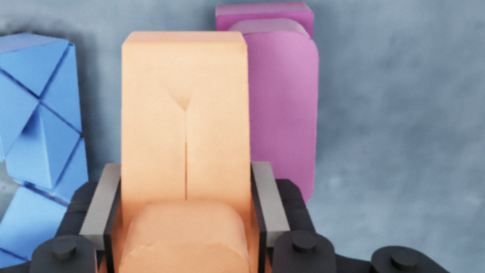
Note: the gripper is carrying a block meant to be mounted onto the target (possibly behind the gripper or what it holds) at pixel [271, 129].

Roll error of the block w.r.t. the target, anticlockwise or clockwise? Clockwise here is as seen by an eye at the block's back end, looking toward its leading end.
clockwise
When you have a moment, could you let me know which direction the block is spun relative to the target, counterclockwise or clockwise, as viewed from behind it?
Clockwise
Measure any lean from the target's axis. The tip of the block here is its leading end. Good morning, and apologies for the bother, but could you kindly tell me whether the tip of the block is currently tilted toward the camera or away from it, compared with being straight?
Away
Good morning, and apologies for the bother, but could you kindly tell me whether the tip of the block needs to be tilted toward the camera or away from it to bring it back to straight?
Toward
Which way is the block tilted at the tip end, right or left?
Left
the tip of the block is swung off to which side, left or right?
left
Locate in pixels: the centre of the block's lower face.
(188, 139)
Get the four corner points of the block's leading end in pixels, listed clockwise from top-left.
(130, 31), (242, 30), (238, 230), (142, 232)
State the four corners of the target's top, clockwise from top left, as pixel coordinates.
(220, 33), (322, 29), (313, 211), (227, 215)
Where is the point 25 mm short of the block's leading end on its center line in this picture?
(186, 171)
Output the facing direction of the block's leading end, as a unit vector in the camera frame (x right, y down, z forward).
[-0.04, -0.38, 0.92]
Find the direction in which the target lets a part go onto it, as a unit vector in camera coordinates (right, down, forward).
[-0.01, -0.44, 0.90]
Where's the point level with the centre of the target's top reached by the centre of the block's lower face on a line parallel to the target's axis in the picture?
(189, 132)
